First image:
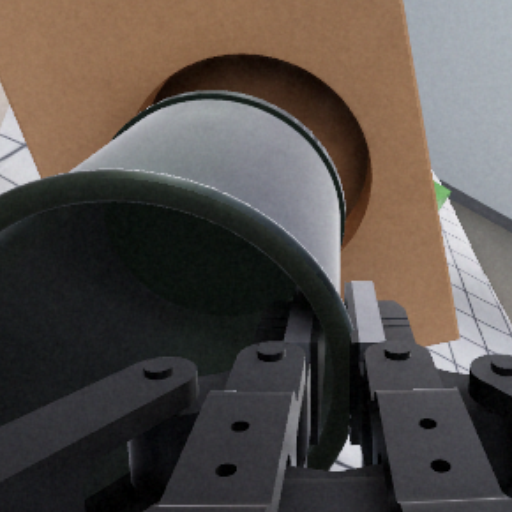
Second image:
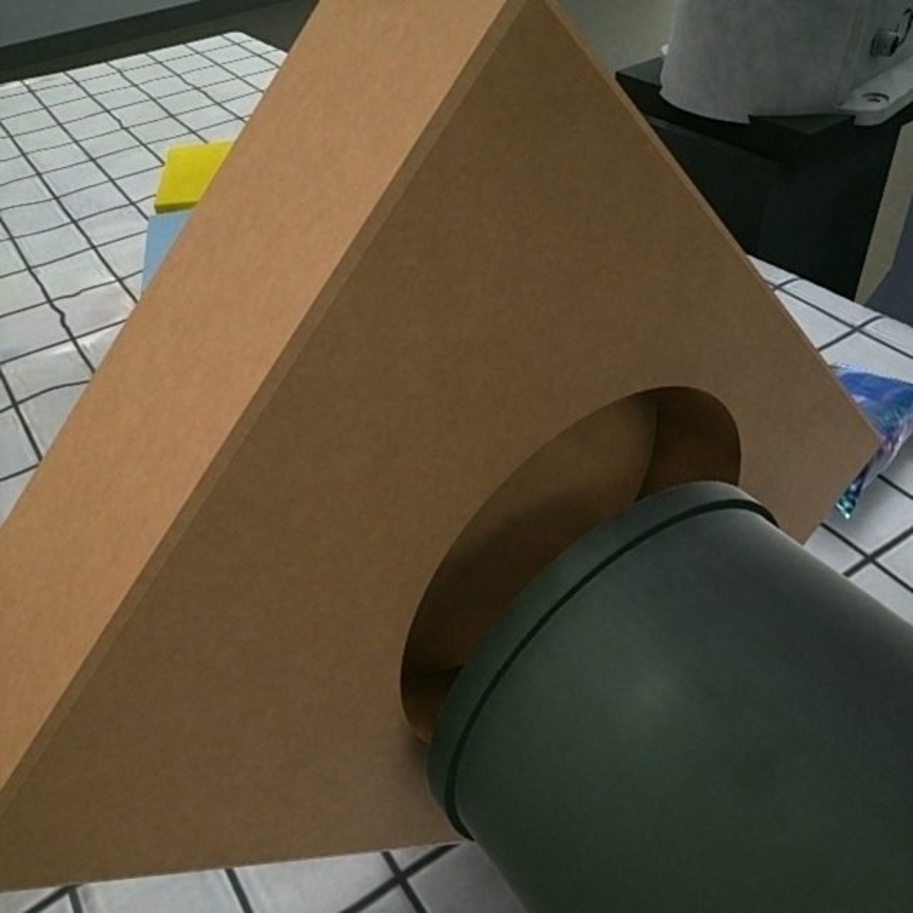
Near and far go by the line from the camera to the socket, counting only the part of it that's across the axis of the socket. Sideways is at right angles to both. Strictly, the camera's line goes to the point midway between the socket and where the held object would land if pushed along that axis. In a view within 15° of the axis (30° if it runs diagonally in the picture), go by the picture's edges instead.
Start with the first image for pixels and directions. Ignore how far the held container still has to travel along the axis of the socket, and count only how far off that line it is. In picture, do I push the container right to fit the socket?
Yes
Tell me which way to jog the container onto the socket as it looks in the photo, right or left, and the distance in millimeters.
Right, 4.6 millimeters
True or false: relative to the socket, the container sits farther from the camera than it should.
True
